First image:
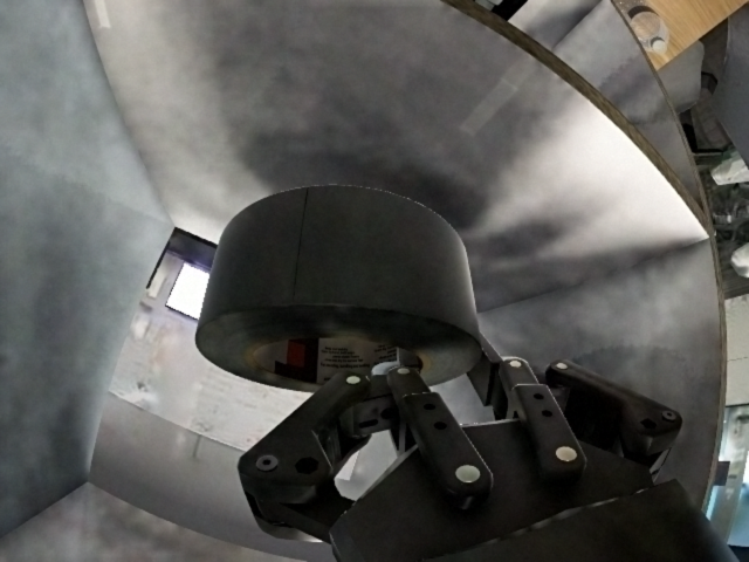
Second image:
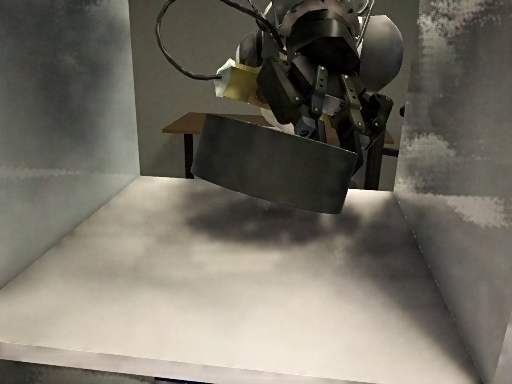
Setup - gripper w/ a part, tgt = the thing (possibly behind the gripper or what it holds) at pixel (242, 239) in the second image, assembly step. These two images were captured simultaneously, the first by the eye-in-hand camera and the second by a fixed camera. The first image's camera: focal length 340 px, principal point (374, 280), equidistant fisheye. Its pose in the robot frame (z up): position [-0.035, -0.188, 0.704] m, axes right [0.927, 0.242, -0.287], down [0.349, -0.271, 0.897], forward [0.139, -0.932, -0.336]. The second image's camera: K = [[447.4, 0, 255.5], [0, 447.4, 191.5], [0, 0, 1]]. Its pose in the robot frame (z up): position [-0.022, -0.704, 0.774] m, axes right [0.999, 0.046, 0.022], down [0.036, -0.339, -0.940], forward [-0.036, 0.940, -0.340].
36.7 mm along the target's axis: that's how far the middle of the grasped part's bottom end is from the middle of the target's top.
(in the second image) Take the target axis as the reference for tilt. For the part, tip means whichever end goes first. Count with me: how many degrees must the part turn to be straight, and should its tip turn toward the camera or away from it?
13.7 degrees, away from the camera.
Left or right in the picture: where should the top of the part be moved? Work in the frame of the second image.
Left
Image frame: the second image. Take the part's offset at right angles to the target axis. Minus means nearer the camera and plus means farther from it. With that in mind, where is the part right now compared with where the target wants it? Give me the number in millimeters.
+17 mm
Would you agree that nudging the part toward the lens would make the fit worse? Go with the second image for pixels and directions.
No
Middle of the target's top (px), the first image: (328, 219)
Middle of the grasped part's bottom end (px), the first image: (341, 275)
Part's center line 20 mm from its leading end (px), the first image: (339, 310)
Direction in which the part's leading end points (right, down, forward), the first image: [0.00, -0.86, 0.51]
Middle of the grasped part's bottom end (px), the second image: (265, 191)
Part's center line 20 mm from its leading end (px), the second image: (272, 167)
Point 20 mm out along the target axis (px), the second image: (242, 217)
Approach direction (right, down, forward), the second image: [-0.02, 0.94, 0.34]
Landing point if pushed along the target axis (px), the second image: (264, 231)
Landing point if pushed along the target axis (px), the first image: (362, 216)
